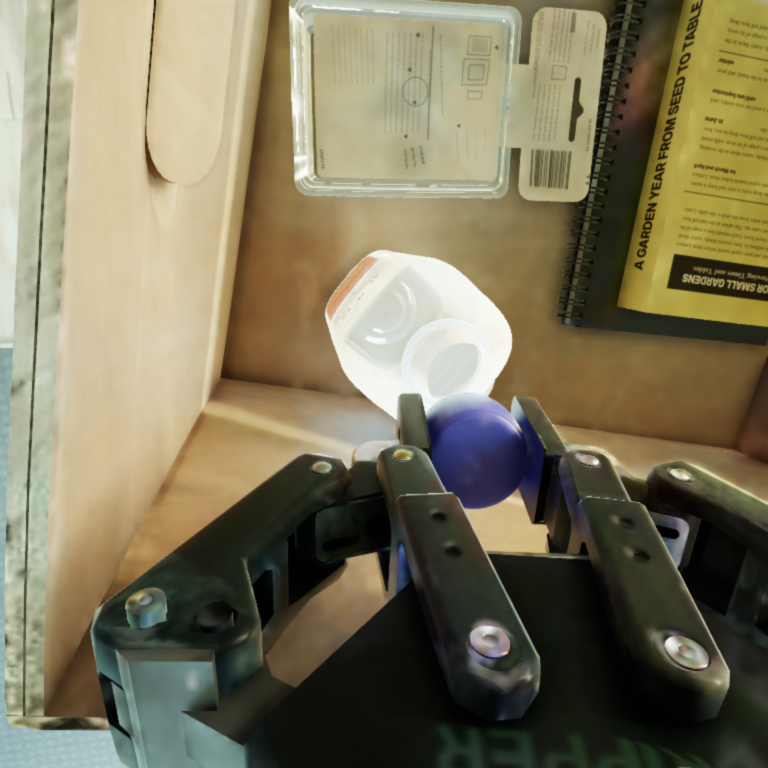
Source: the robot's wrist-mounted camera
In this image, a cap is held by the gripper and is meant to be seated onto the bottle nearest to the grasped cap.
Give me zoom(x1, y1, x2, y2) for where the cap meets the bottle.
zoom(310, 320, 590, 600)
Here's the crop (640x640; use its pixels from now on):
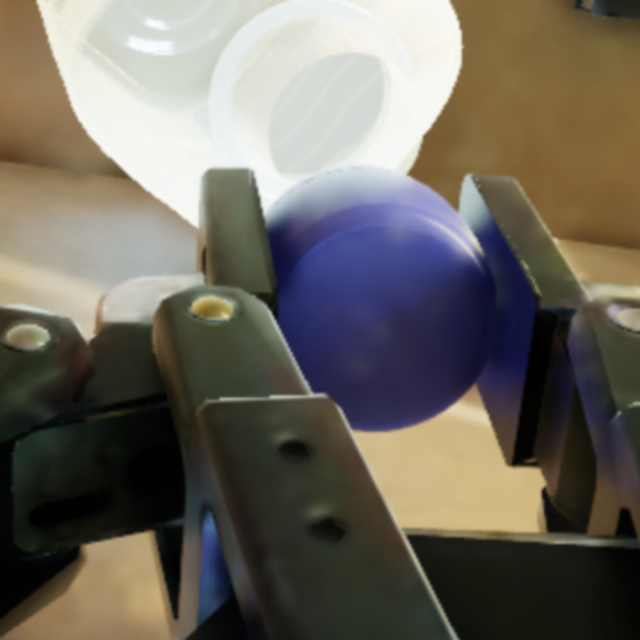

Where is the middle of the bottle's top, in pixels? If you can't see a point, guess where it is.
[347, 131]

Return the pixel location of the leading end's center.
[353, 267]

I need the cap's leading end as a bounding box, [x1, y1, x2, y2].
[244, 161, 461, 369]

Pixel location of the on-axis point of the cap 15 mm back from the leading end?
[371, 305]

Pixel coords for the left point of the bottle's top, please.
[267, 134]

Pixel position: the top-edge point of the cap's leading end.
[356, 161]

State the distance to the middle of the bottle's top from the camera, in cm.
18.1 cm

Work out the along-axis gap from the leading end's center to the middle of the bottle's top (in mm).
15

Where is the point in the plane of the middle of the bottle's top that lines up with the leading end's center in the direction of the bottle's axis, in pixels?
[323, 232]

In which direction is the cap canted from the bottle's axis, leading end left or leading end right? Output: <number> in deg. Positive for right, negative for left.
9

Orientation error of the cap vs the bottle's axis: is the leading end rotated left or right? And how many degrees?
9 degrees right

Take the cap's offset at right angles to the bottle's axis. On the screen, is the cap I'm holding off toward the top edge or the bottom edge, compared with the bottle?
bottom

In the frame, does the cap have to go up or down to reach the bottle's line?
It has to go up in the frame.

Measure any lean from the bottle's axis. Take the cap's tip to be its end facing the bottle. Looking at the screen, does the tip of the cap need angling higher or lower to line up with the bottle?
Higher

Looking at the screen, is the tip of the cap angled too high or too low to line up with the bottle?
Too low

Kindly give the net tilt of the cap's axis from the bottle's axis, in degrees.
9
